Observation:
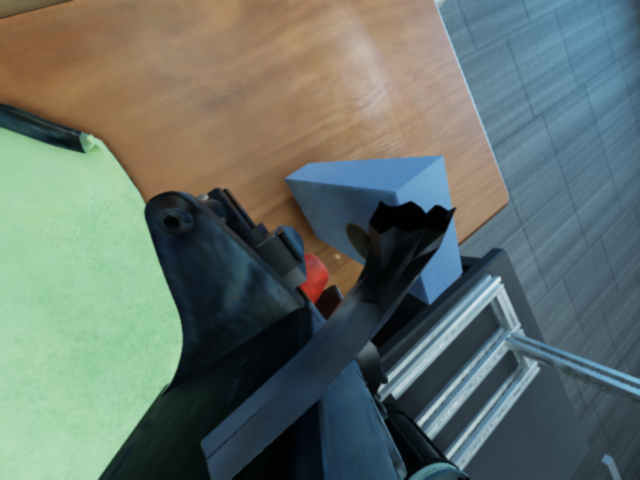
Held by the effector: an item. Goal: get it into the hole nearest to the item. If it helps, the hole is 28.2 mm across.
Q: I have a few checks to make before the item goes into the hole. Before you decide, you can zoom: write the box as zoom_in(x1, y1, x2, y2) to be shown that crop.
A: zoom_in(270, 160, 410, 300)
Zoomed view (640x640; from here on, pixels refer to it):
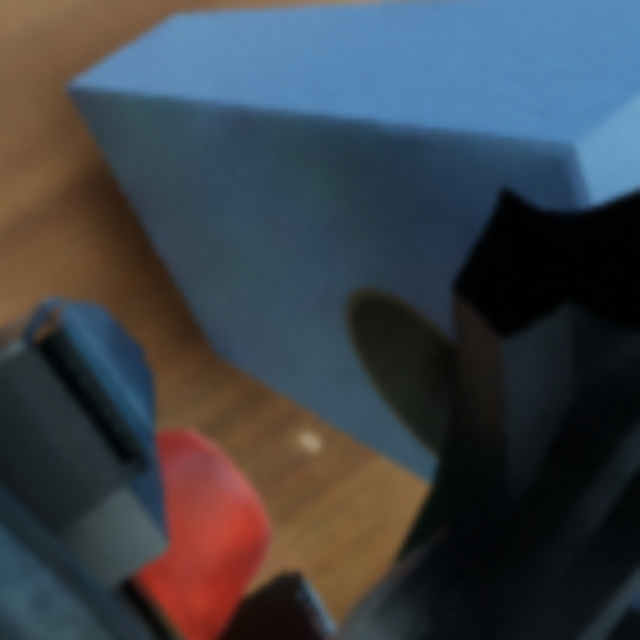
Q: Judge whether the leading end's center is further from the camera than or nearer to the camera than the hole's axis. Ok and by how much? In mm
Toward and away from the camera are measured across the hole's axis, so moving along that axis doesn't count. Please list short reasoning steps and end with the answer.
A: Leading end at (236, 475), hole at (428, 392)
Gap along the axis ≈ 26.2 mm
Pushed straight in, it lands at (411, 338)
Its miss has a component of 20.7 px nearer to the camera
Scale that way ≈ 3.14 px/mm
Offset = 20.7 / 3.14 = 6.6 mm
Answer: Nearer, 6.6 mm
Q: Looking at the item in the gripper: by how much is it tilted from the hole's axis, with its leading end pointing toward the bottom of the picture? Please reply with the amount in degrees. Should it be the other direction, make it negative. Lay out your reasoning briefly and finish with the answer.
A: Leading end at (236, 475)
10 mm back along its center line: (165, 532)
If it were straight, that would be at (164, 531)
The difference has a component of 1.4 px toward the bottom of the picture
At about 9.28 px/mm, that's 1.4 / 9.28 = 0.2 mm
Its rear end leans asin(0.2 / 10) = 1° that way, so its leading end points toward the top of the picture
Answer: -1
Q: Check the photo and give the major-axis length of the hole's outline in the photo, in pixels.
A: 235 px
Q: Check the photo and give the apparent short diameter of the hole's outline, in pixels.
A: 85 px
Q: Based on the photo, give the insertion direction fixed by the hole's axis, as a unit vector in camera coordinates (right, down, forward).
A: [0.78, -0.58, 0.23]
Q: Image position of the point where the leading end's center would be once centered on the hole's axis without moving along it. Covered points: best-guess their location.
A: (263, 525)
